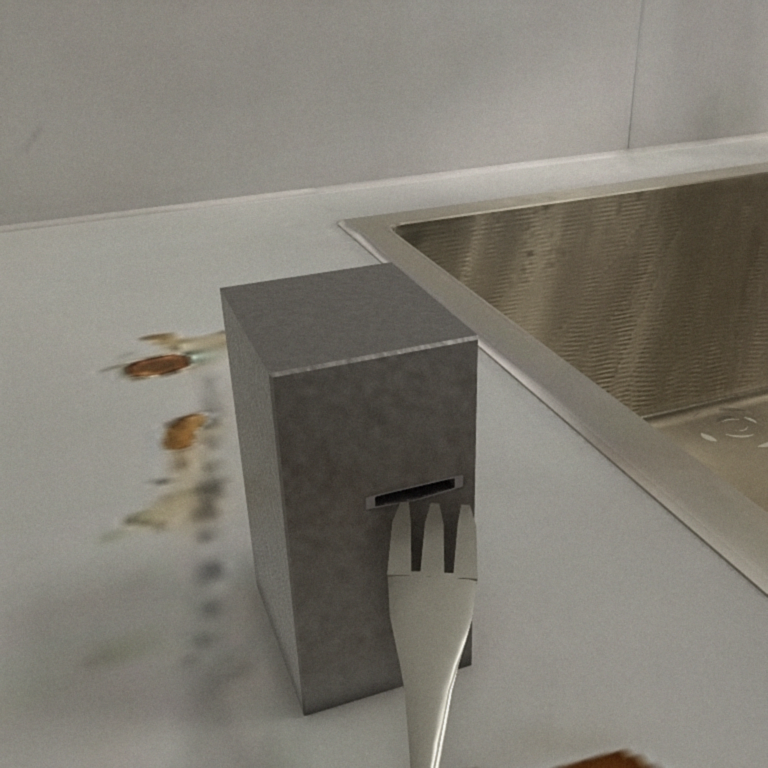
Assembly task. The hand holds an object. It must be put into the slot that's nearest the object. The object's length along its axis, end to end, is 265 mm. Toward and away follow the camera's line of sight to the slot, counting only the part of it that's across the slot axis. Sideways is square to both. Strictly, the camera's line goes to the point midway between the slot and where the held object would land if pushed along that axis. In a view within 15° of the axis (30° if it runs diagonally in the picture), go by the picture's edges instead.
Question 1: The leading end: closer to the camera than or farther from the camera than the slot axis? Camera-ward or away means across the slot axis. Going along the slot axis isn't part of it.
farther

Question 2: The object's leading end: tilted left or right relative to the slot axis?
right

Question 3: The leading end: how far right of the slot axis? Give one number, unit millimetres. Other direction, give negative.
1.6

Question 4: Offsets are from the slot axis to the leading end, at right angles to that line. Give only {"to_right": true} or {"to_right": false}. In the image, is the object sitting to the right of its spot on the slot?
{"to_right": true}
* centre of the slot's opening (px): (415, 493)
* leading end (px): (434, 505)
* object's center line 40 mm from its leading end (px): (427, 699)
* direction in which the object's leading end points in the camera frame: [0.07, -0.63, 0.77]
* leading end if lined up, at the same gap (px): (425, 506)
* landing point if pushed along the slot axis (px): (424, 492)
